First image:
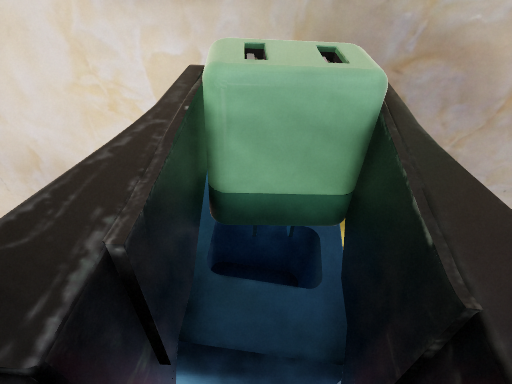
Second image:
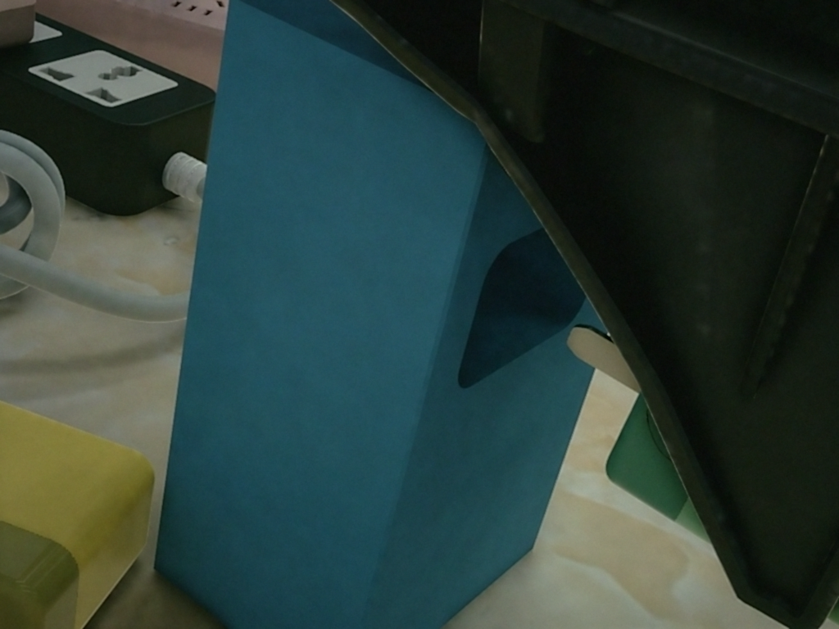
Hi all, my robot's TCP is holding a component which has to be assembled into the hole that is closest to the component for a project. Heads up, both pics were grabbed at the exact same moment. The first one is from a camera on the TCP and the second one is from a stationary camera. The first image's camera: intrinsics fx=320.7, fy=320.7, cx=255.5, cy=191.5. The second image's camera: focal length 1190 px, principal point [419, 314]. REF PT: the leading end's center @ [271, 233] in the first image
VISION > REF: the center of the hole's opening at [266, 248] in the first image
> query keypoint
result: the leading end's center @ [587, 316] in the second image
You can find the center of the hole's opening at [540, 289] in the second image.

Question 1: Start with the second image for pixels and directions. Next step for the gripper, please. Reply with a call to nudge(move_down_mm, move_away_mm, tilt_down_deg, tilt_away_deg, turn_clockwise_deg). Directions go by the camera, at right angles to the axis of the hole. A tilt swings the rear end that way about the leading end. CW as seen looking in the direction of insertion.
nudge(-0.1, 0.1, -2, -8, 6)

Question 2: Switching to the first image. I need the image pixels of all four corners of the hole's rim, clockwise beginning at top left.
[217, 211], [319, 228], [323, 291], [203, 272]

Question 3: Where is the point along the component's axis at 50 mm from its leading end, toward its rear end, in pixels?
[287, 100]

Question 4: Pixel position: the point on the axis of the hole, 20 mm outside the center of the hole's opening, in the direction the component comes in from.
[276, 215]

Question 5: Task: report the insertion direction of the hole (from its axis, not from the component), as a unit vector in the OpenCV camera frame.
[-0.15, 0.69, 0.71]

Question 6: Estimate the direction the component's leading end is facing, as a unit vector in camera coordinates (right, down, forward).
[-0.05, 0.77, 0.64]

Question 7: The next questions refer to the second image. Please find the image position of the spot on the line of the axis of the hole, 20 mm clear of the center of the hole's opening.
[640, 343]

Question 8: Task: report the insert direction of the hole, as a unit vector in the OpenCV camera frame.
[-0.78, -0.45, 0.43]

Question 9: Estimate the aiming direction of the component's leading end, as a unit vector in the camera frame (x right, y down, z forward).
[-0.81, -0.50, 0.30]

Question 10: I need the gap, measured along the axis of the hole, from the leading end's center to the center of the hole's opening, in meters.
0.0098 m

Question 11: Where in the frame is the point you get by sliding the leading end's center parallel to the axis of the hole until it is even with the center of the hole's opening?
[539, 290]

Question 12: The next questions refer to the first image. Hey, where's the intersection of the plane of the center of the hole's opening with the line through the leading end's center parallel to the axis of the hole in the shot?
[266, 248]
